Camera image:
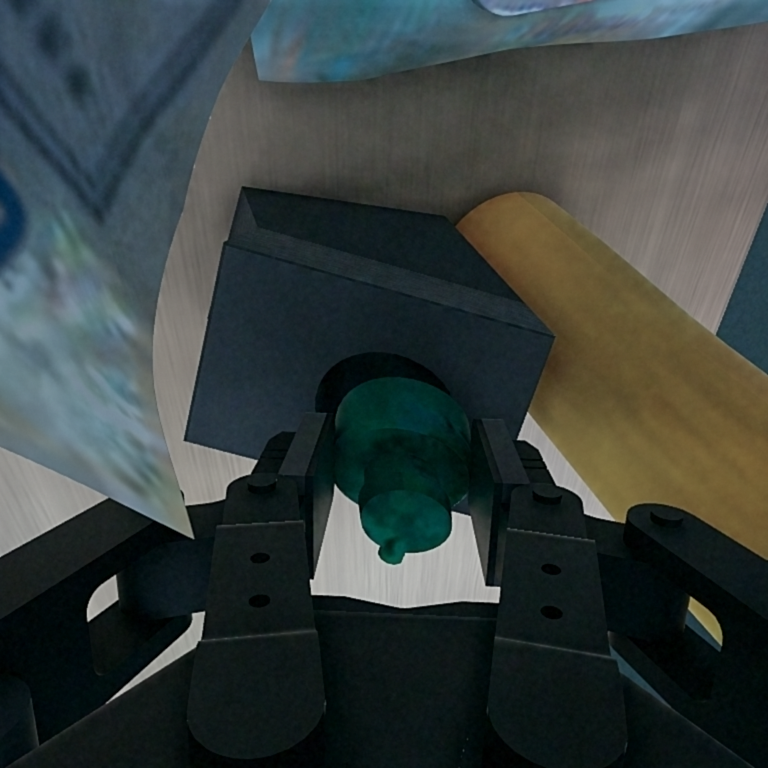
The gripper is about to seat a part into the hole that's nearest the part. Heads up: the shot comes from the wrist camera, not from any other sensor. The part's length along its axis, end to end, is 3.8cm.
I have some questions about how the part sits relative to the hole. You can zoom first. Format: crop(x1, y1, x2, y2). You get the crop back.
crop(230, 300, 520, 590)
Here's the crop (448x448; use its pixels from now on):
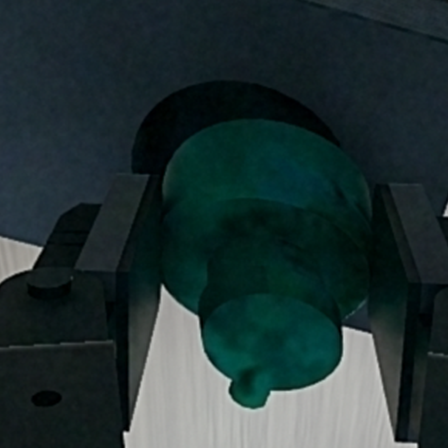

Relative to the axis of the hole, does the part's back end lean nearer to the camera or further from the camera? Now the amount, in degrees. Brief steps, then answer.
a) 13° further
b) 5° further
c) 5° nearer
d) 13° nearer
If it were straight, the part would be seen about 22° from end-on
It's seen about 35° from end-on
Its back end leans 35 - 22 = 13° further from the camera, so its leading end points nearer to the camera
Answer: a

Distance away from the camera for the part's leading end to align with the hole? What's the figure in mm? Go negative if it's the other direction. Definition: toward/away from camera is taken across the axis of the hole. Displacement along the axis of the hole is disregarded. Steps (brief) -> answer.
Leading end at [267, 195], hole at [240, 171]
Gap along the axis ≈ 5.8 mm
Pushed straight in, it lands at [266, 182]
Its miss has a component of 11.0 px further from the camera
Scale that way ≈ 5.38 px/mm
Offset = 11.0 / 5.38 = 2.0 mm
Answer: -2.0

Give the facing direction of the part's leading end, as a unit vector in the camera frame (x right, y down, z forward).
[0.01, -0.52, 0.86]

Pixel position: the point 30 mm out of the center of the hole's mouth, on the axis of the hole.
[237, 243]

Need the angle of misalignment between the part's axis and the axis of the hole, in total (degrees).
13
